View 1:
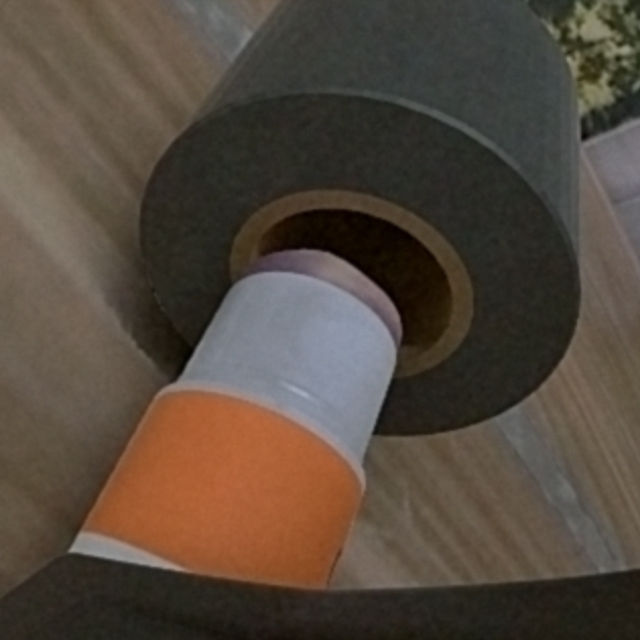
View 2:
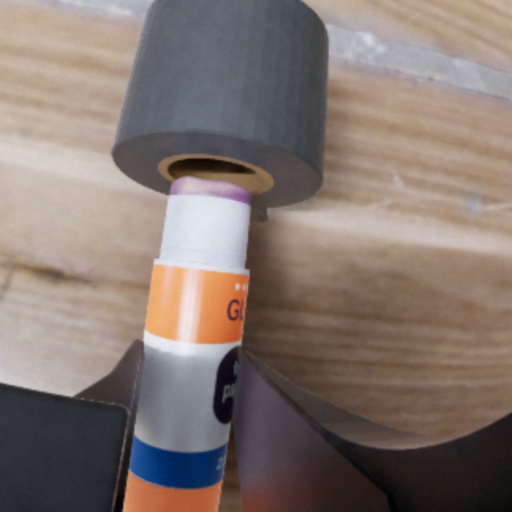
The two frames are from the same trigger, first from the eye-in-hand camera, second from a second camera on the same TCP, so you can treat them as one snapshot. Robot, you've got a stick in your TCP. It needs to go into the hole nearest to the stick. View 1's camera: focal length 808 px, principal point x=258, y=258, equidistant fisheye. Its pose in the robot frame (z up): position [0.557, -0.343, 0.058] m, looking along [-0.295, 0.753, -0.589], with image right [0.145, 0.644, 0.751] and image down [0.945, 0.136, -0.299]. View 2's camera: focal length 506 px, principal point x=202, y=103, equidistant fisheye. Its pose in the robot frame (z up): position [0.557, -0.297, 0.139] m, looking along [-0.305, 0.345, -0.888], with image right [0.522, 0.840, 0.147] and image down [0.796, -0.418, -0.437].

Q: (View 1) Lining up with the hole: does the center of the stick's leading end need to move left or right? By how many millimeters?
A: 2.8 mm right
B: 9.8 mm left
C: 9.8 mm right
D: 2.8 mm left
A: A
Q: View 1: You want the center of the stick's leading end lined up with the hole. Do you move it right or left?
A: right
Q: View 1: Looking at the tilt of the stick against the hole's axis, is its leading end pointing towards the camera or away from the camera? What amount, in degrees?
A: towards, 7°
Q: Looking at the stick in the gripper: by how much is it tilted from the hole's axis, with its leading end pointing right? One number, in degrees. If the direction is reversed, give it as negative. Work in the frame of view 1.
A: 3
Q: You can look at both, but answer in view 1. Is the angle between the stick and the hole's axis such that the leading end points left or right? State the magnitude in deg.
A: right, 3°
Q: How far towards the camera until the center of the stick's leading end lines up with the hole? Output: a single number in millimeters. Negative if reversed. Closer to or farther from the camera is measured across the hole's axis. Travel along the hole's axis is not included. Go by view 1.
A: 2.5
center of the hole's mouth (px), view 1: x=348, y=293
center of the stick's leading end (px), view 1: x=322, y=303
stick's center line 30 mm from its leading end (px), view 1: x=237, y=491
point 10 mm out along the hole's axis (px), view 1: x=330, y=346
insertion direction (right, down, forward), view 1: [0.31, -0.63, 0.71]
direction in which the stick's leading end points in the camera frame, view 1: [0.37, -0.70, 0.61]
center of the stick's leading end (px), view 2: x=211, y=183
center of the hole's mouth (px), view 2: x=215, y=177
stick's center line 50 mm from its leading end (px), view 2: x=190, y=353
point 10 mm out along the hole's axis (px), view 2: x=210, y=210
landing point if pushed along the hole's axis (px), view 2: x=211, y=180
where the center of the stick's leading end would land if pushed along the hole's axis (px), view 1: x=324, y=299
